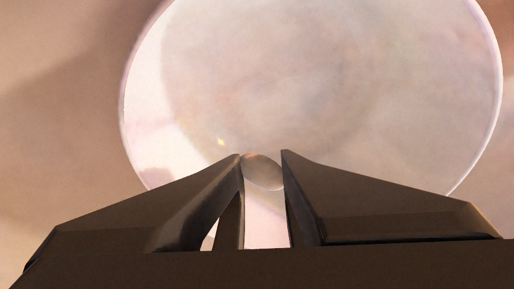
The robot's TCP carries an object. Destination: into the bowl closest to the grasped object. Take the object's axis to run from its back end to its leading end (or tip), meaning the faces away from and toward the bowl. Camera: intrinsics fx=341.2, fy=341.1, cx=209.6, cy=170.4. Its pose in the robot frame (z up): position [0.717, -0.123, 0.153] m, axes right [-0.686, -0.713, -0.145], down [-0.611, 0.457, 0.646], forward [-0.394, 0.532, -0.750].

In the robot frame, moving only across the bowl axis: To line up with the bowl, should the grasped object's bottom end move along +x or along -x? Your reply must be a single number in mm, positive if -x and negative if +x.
-0.7
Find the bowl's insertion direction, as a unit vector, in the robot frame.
[0.00, 0.00, -1.00]
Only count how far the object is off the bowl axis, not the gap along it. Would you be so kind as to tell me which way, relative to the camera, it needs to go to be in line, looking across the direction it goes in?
Toward the camera
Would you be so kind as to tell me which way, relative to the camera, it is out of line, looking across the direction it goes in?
Away from the camera
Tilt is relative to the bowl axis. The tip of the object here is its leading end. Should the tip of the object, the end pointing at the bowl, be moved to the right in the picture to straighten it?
Yes
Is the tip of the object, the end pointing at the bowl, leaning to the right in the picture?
No
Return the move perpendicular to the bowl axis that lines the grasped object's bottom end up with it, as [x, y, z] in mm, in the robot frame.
[0.7, -12.0, 0.0]
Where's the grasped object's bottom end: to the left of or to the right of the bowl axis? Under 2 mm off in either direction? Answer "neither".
Left
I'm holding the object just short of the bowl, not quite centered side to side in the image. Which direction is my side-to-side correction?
Rightward.
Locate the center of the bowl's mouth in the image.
[289, 146]
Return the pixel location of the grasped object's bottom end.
[262, 170]
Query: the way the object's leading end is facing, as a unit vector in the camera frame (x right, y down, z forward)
[0.03, -0.63, 0.78]
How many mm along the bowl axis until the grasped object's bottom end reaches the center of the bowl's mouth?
3.3 mm
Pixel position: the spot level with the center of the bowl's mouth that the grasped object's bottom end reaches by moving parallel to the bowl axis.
[262, 164]
